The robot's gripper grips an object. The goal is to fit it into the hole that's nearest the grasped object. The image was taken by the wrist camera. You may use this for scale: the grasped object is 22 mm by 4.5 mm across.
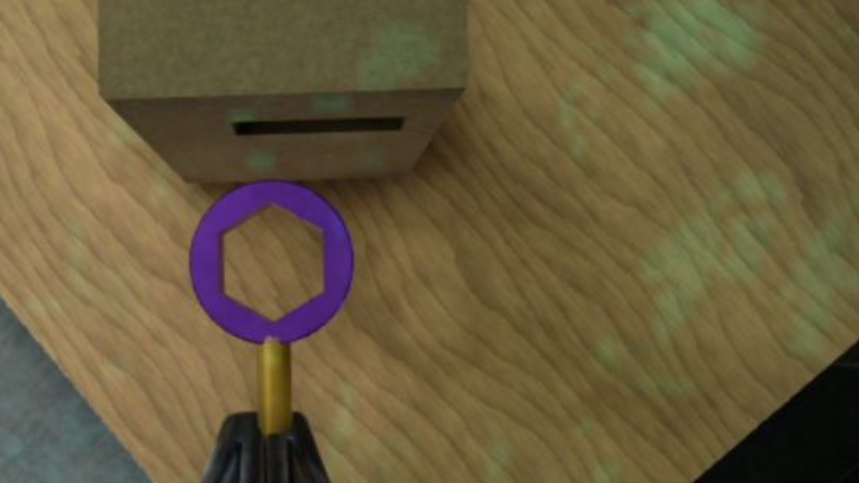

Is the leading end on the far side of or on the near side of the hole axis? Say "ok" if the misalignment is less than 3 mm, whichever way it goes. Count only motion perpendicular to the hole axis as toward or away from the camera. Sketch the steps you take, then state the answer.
Leading end at (271, 181), hole at (317, 126)
Gap along the axis ≈ 8.8 mm
Pushed straight in, it lands at (270, 117)
Its miss has a component of 10.2 px to the near side
Scale that way ≈ 1.97 px/mm
Offset = 10.2 / 1.97 = 5.2 mm
Answer: near side
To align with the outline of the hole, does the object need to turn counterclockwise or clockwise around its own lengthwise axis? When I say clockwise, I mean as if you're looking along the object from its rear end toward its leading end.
clockwise
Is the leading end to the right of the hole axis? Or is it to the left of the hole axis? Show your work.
Leading end at (271, 181), hole at (317, 126)
Gap along the axis ≈ 8.8 mm
Pushed straight in, it lands at (270, 117)
Its miss has a component of 47.8 px left
Scale that way ≈ 7.14 px/mm
Offset = 47.8 / 7.14 = 6.7 mm
Answer: left
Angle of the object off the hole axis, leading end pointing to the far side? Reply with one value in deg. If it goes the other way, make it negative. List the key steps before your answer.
If it were straight, the object would be seen about 79° from end-on
It's seen about 81° from end-on
Its rear end leans 81 - 79 = 2° to the far side, so its leading end points to the near side
Answer: -2
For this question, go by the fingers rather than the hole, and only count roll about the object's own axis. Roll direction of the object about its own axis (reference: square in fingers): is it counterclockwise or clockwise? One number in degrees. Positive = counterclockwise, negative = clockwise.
6
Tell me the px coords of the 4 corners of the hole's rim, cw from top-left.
(229, 122), (407, 116), (401, 130), (235, 135)
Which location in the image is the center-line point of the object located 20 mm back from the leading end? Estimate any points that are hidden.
(272, 329)
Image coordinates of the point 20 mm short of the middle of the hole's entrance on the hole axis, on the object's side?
(320, 265)
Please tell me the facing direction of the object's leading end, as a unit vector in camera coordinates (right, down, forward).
[-0.01, -1.00, 0.02]
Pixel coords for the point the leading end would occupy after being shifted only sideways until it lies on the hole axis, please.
(319, 187)
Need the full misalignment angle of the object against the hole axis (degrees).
2
